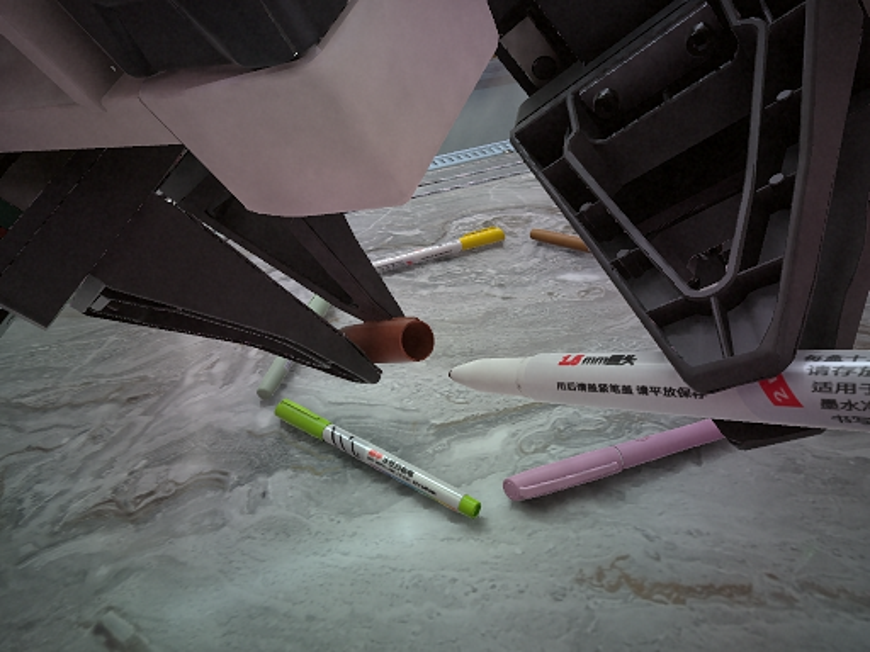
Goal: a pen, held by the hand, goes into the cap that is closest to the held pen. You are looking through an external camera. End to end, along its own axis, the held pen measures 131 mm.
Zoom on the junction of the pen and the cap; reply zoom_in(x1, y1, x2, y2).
zoom_in(350, 280, 540, 470)
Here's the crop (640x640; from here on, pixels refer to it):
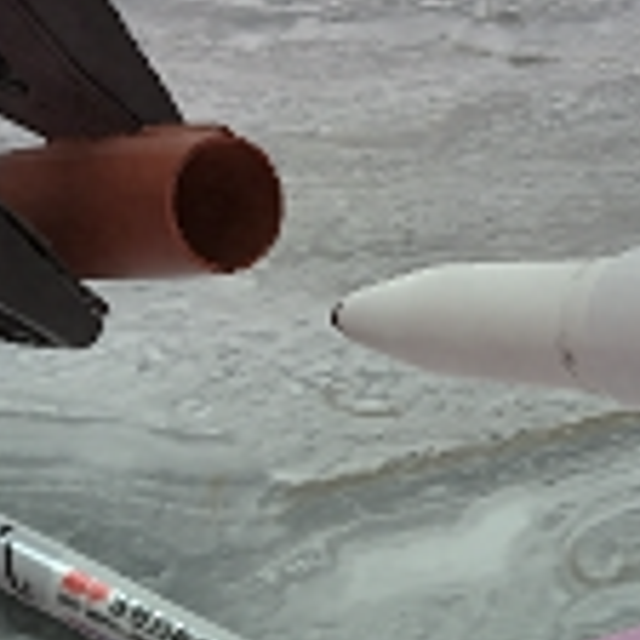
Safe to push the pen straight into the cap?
No. Move the pen 8.5 mm toward the top of the picture and 4.8 mm toward the viewer. Then slide it straight in.
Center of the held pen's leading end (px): (336, 316)
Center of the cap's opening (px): (227, 203)
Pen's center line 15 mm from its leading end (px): (467, 321)
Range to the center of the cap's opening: 14.9 cm
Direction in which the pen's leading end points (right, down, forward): [-0.57, 0.05, 0.82]
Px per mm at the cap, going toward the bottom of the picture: 13.1
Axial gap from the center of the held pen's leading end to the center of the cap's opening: 7.4 mm
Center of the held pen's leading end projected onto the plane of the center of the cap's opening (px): (280, 314)
